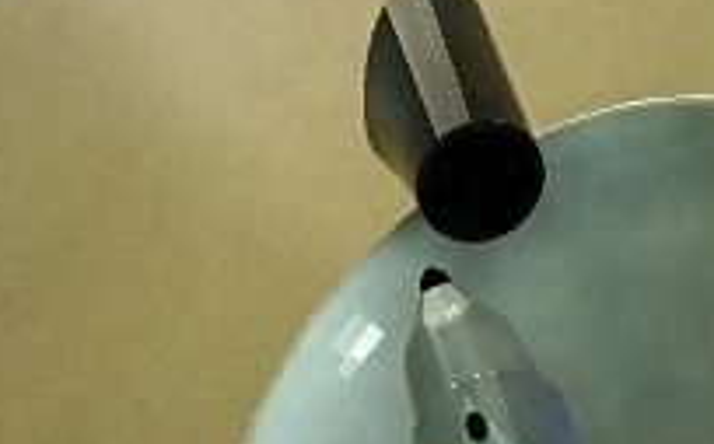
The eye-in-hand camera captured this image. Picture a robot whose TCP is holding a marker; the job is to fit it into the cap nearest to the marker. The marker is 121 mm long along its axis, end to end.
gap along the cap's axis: 20 mm
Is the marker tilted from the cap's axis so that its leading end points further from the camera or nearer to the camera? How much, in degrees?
4° nearer
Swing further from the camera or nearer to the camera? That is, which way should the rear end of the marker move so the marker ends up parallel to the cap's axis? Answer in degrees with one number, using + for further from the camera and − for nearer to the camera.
-4
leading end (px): (427, 263)
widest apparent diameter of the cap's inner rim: 117 px
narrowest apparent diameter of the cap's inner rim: 102 px
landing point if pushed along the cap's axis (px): (390, 156)
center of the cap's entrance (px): (481, 184)
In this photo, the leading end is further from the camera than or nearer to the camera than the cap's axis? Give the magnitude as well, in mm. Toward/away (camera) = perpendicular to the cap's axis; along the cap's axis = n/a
8 mm nearer
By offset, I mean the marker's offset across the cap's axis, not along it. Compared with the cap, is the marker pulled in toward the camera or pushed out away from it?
Pulled in
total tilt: 4°
